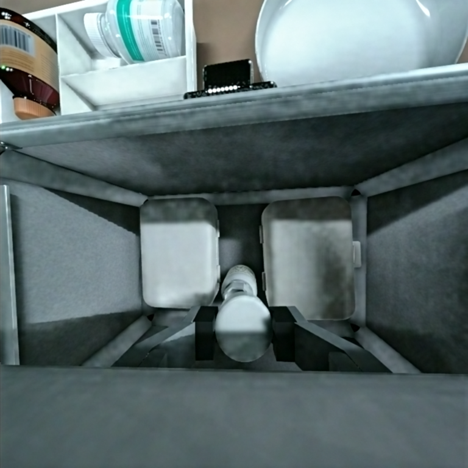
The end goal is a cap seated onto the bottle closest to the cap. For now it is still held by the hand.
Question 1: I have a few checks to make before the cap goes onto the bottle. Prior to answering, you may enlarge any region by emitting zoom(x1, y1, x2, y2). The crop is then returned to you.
zoom(180, 260, 280, 360)
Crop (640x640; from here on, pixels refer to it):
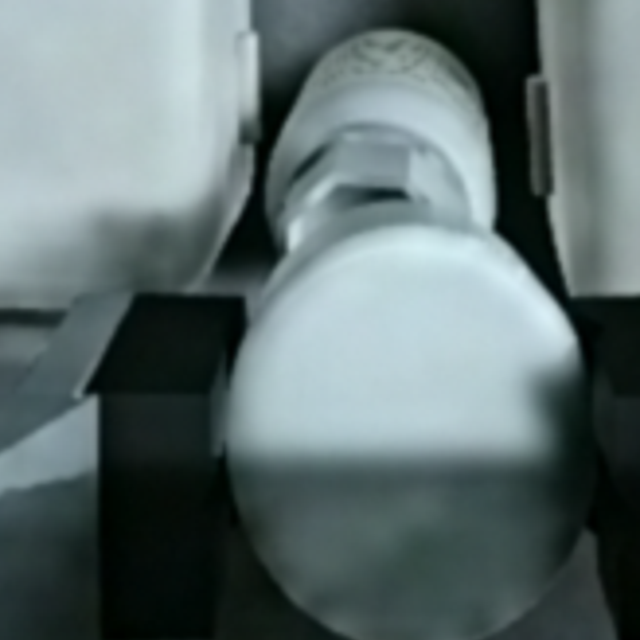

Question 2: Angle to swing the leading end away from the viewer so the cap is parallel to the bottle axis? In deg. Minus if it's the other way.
-16.3

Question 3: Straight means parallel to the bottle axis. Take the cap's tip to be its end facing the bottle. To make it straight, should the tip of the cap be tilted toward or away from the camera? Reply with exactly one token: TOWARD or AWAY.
TOWARD

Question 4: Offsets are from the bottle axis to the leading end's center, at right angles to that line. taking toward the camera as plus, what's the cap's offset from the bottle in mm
+4.6 mm

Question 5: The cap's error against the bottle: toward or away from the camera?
Toward

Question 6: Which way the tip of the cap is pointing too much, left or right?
It points too much to the left.

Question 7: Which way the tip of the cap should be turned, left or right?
It should be turned to the right.
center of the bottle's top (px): (367, 265)
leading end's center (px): (402, 369)
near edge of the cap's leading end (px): (419, 200)
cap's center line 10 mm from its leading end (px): (409, 411)
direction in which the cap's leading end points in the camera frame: [0.01, 0.24, 0.97]
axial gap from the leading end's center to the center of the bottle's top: 25.9 mm
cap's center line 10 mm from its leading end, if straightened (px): (397, 446)
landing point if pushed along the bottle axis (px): (412, 236)
